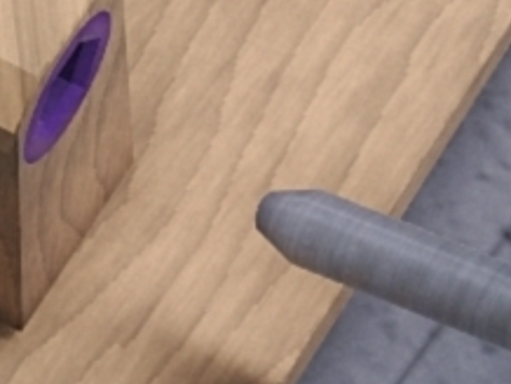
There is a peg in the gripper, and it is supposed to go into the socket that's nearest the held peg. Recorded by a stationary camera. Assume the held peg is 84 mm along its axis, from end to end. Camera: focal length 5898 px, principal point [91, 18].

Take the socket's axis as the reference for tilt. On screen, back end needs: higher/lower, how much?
Lower, 6°
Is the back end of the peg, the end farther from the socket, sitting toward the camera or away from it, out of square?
Toward the camera
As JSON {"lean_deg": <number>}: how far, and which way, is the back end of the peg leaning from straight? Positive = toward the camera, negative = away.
{"lean_deg": 9}
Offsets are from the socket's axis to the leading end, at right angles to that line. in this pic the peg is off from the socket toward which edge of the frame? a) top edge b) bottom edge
b
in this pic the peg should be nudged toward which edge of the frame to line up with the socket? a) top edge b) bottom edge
a
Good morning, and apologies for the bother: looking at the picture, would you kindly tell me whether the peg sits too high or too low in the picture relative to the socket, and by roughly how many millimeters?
Too low, by 2 mm
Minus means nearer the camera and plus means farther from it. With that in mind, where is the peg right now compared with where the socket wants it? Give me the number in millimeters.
+8 mm
